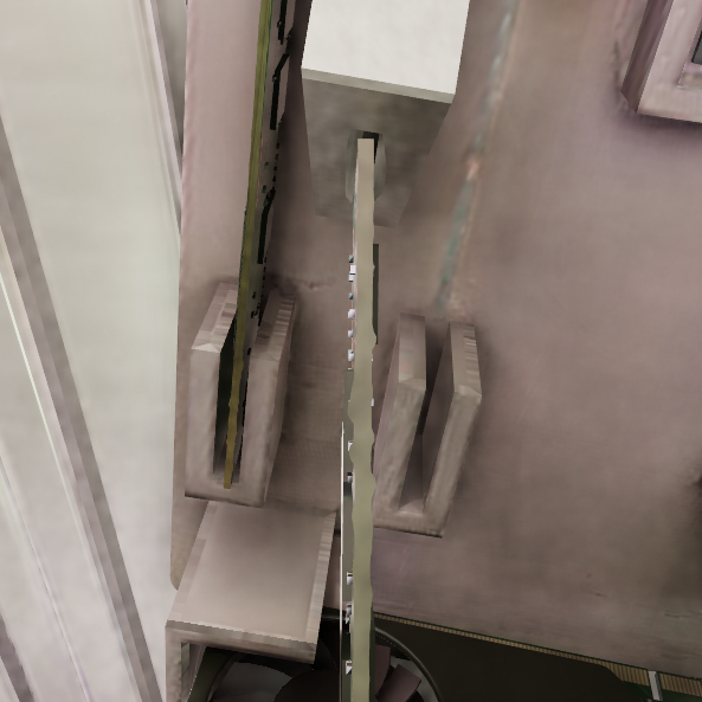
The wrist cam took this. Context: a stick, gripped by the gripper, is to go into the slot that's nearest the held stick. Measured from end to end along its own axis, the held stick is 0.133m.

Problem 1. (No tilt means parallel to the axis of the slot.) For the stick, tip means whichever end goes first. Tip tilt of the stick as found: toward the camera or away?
As found, the tip is tilted 2° toward the camera.
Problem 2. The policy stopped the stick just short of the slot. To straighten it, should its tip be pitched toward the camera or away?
Its tip should be pitched away from the camera.
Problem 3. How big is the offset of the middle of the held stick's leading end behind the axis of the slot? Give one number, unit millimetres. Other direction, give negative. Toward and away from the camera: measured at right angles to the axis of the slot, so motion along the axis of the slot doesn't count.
-10
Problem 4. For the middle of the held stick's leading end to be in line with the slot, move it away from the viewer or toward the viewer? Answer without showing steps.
away
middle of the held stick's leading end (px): (361, 178)
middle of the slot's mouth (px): (365, 175)
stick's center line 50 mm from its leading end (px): (356, 687)
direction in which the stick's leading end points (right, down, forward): [0.01, -1.00, 0.02]
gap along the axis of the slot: 3 mm
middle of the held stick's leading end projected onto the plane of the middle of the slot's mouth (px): (366, 149)
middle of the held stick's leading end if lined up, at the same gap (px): (361, 201)
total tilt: 9 degrees
